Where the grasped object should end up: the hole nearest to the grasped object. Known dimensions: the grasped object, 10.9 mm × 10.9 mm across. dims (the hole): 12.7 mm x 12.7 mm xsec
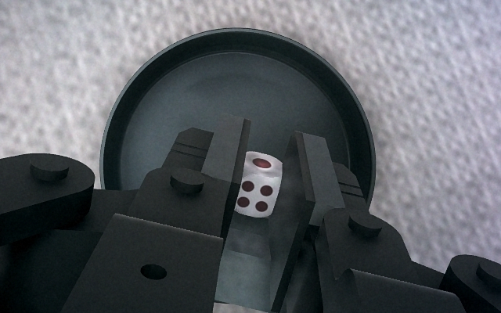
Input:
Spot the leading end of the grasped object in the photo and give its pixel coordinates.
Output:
(249, 204)

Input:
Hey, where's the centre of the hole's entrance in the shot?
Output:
(247, 222)

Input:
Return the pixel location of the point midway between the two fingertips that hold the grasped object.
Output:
(259, 178)

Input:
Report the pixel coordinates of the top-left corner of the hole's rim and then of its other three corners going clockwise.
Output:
(220, 206), (272, 219), (276, 239), (219, 224)

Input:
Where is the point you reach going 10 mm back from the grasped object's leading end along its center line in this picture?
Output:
(260, 166)

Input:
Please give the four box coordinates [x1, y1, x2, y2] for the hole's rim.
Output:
[219, 206, 276, 239]

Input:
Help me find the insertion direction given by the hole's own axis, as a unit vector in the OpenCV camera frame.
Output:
[-0.27, 0.94, 0.21]

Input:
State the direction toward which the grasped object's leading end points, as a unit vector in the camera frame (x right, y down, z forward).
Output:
[-0.24, 0.86, 0.45]

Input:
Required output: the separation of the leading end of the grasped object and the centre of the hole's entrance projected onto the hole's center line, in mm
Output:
3.2

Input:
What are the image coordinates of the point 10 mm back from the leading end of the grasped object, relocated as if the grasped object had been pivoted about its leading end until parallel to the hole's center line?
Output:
(261, 163)

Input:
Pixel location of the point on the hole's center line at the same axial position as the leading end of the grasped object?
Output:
(251, 209)

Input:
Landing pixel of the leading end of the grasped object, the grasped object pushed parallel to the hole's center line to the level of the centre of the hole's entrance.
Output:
(246, 216)

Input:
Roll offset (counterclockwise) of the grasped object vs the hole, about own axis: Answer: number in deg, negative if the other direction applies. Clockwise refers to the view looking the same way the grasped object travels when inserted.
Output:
-1

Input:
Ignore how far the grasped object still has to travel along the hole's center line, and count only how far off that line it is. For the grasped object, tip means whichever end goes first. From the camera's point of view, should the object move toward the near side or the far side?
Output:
Toward the near side.

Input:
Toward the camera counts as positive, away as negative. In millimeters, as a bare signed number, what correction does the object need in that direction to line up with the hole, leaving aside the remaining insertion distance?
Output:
3.4

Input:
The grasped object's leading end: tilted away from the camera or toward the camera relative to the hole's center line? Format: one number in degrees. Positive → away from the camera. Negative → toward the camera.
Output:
15

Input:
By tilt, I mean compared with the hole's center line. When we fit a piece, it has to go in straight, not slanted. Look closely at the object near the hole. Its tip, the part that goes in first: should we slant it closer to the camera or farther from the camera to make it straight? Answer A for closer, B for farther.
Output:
A

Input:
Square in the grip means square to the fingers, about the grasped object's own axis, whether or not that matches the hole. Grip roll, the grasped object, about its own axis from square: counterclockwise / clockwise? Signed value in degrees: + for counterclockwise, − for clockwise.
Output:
1

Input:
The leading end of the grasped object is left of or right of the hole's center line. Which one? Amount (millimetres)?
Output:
0.7 mm left
